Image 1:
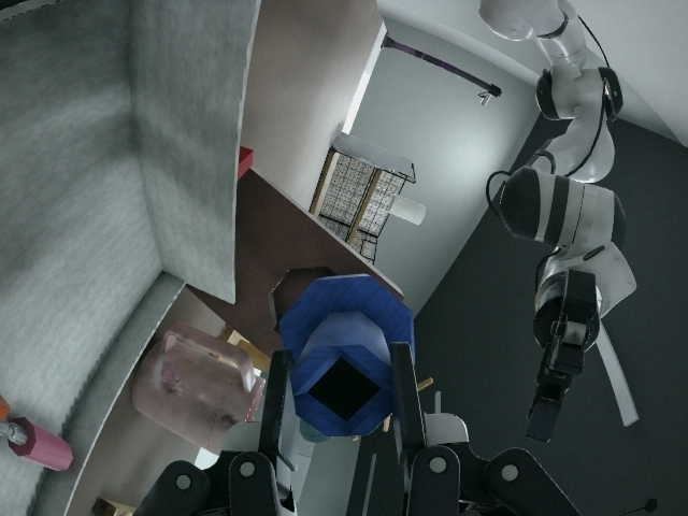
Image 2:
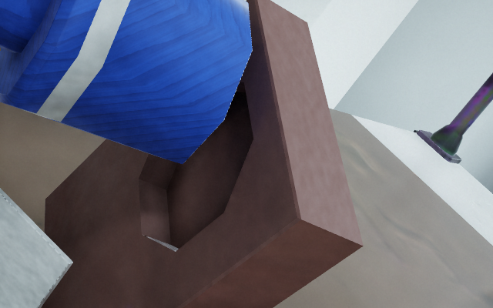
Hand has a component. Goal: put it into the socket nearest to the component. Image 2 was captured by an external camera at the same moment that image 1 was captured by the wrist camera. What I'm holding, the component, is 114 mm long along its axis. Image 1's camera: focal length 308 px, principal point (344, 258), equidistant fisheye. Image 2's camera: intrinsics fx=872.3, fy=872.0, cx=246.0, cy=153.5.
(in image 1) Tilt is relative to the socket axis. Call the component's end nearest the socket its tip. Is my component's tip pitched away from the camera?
Yes.

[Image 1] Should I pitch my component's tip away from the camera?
No.

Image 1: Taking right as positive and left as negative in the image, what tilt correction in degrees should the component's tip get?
-2.0°

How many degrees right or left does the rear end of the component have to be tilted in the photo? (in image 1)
2.0° right.

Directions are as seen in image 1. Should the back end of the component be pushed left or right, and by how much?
Right, 2.0°

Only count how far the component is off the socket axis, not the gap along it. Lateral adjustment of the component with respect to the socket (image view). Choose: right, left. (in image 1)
Left
